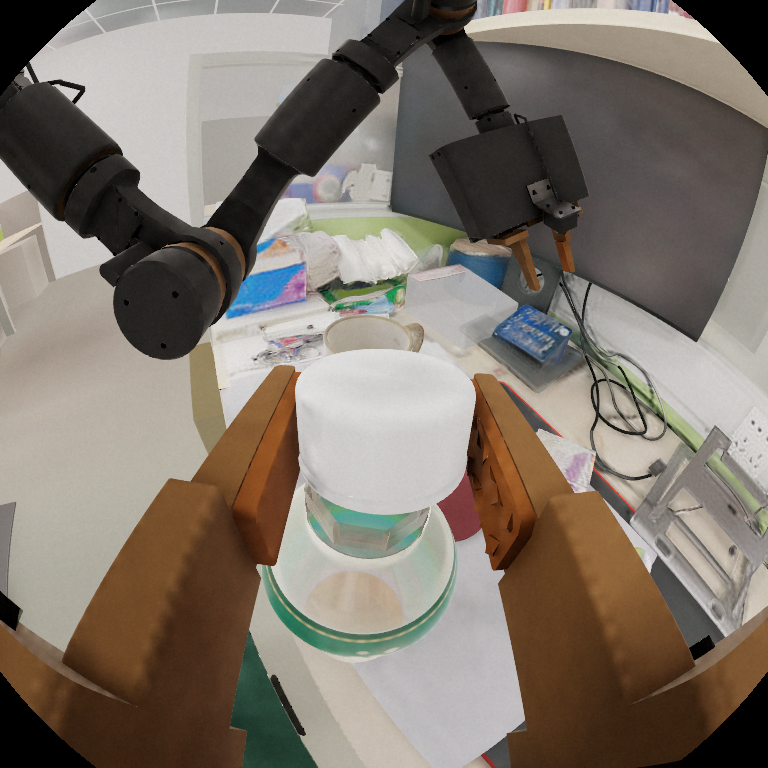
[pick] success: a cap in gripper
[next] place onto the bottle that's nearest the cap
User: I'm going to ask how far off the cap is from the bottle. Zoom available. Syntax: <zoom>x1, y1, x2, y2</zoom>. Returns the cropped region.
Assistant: <zoom>200, 270, 510, 580</zoom>
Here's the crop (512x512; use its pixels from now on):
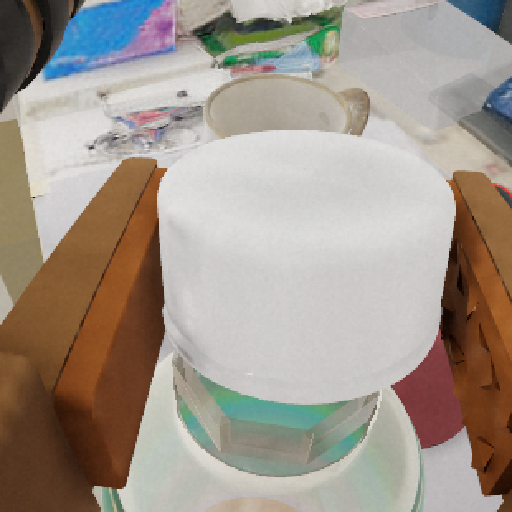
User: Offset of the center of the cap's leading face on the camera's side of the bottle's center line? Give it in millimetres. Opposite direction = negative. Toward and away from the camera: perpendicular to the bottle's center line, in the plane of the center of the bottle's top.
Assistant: -2.4
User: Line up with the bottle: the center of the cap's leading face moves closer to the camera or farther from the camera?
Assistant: closer
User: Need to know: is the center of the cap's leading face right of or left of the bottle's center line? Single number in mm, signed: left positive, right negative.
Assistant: -1.7
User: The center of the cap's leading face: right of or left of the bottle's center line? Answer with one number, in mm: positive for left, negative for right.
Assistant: -1.7
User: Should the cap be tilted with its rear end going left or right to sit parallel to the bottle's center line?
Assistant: right
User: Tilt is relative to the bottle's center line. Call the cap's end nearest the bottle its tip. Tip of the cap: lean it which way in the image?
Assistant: Left
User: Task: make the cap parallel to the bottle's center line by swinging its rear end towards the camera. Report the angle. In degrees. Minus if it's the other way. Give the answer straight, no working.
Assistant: 15
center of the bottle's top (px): (280, 343)
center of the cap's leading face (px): (301, 306)
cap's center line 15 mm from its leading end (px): (307, 183)
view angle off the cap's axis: 53 degrees
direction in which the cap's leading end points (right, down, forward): [-0.04, 0.91, 0.42]
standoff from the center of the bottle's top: 4.4 mm
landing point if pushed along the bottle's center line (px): (297, 329)
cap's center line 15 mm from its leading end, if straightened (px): (318, 208)
